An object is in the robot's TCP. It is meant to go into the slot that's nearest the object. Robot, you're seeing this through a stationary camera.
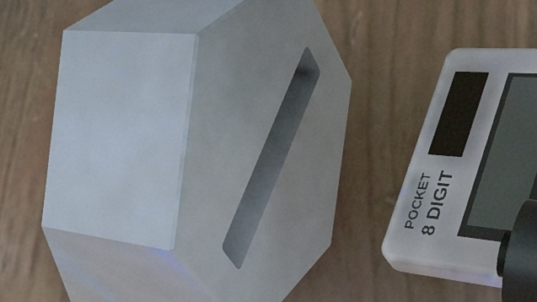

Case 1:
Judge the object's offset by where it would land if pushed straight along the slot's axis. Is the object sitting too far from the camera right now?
Yes
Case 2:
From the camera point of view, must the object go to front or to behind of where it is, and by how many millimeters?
To front, 8 mm
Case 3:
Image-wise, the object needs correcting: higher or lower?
Lower
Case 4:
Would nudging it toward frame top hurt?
Yes
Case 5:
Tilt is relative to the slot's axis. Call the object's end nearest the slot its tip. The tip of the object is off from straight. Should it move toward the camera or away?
toward
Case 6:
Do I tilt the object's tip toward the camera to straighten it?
Yes.
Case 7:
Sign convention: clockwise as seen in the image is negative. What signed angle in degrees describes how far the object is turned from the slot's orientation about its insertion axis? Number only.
3
